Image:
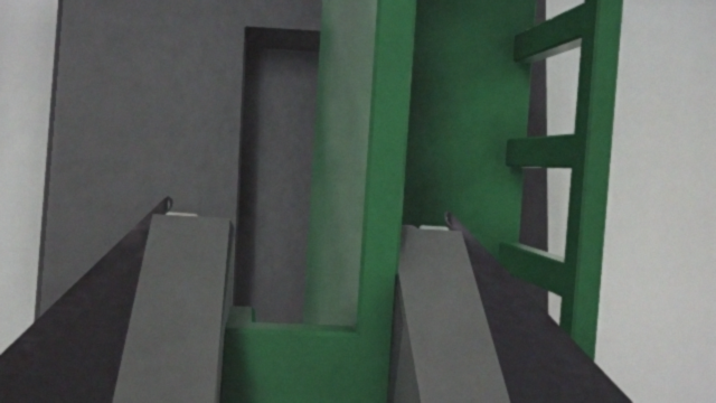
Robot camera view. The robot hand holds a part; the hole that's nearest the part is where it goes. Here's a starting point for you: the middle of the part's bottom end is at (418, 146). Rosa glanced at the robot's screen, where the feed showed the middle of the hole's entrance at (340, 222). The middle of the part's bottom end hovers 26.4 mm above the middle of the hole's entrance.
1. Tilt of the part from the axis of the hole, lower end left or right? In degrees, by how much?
Left, 1 degree

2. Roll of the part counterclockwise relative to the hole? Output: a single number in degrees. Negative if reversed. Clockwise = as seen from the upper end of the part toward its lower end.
-1

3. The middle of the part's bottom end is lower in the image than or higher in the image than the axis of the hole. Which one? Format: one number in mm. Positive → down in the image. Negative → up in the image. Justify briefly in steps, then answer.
Lower end at (418, 146), hole at (340, 222)
Gap along the axis ≈ 26.4 mm
Pushed straight in, it lands at (389, 175)
Its miss has a component of 47.5 px up in the image
Scale that way ≈ 5.55 px/mm
Offset = 47.5 / 5.55 = 8.6 mm
Answer: -8.6

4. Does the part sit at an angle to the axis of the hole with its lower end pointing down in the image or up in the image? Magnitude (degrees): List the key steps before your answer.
Lower end at (418, 146)
50 mm back along its center line: (549, 137)
If it were straight, that would be at (538, 28)
The difference has a component of 105.9 px down in the image
At about 11.88 px/mm, that's 105.9 / 11.88 = 8.9 mm
Its upper end leans asin(8.9 / 50) = 10° that way, so its lower end points up in the image
Answer: Up, 10 degrees
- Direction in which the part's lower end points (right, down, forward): [-0.14, -0.06, 0.99]
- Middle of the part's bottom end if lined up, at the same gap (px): (357, 204)
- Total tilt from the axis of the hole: 10 degrees
